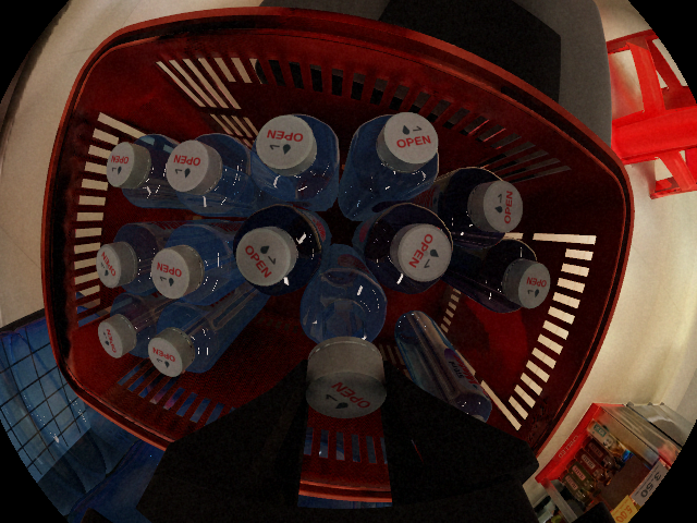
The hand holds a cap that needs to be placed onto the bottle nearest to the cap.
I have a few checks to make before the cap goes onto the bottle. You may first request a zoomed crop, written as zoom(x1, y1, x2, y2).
zoom(300, 270, 430, 400)
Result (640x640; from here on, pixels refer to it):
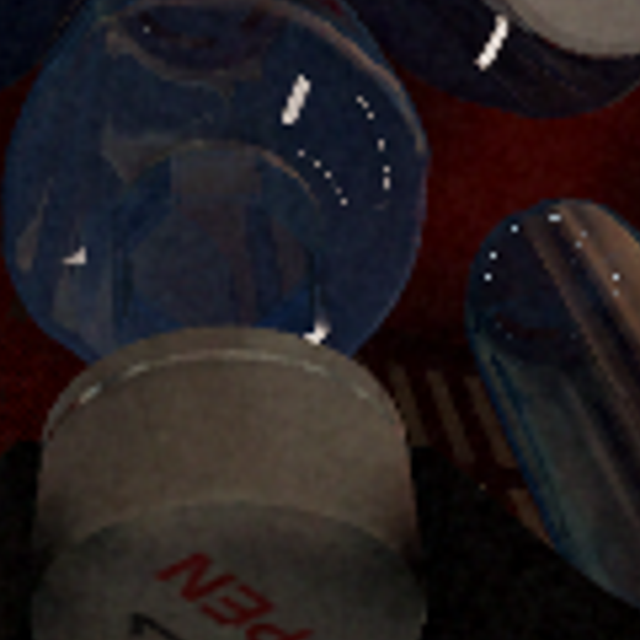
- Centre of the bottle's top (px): (220, 295)
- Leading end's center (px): (223, 459)
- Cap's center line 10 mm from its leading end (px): (225, 545)
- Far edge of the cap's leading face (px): (231, 572)
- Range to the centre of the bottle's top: 15.0 cm
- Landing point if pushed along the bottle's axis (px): (214, 292)
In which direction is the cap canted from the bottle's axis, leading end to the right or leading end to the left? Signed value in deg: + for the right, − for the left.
1
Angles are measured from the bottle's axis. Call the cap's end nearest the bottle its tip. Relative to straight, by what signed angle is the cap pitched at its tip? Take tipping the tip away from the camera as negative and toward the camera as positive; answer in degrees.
+15°
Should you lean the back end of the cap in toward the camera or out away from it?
toward
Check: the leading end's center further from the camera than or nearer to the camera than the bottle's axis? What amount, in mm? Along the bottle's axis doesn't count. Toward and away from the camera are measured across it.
0.4 mm nearer
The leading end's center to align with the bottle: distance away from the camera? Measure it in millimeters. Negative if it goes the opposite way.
0.4
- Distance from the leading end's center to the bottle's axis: 0.7 mm
